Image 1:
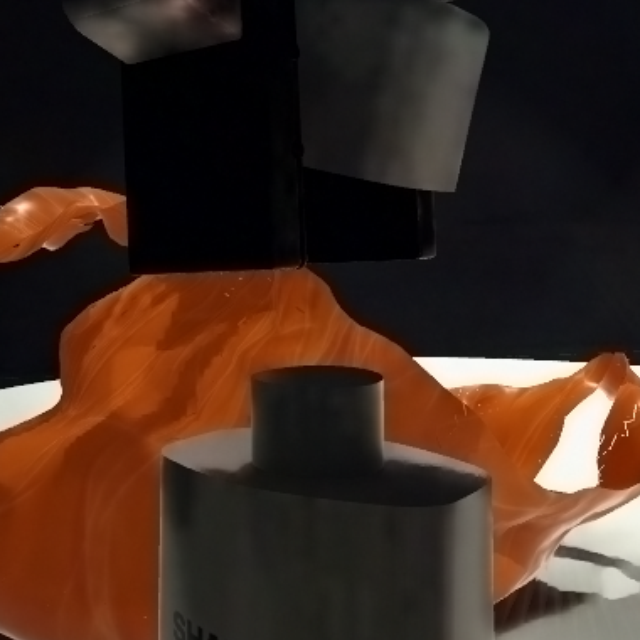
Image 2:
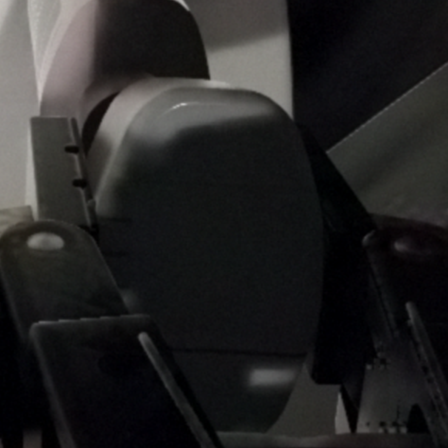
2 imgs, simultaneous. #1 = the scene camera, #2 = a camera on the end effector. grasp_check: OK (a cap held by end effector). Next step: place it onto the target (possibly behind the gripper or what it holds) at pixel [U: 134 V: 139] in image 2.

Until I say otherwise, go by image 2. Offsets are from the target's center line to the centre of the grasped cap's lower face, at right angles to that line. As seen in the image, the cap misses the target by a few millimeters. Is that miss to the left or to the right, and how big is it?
To the right, 1.6 mm
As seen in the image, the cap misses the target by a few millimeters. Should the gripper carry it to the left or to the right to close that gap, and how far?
To the left, 1.6 mm
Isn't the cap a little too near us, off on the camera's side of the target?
No
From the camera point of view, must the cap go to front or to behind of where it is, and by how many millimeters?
To front, 4.1 mm
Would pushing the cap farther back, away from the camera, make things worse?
Yes
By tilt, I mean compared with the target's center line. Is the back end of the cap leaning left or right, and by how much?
Right, 6°
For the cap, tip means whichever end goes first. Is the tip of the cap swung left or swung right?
It's swung left.
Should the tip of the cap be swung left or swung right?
It should be swung right.
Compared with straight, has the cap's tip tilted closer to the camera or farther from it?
Farther from the camera.
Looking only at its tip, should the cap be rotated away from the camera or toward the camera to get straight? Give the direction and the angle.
Toward the camera, 12°
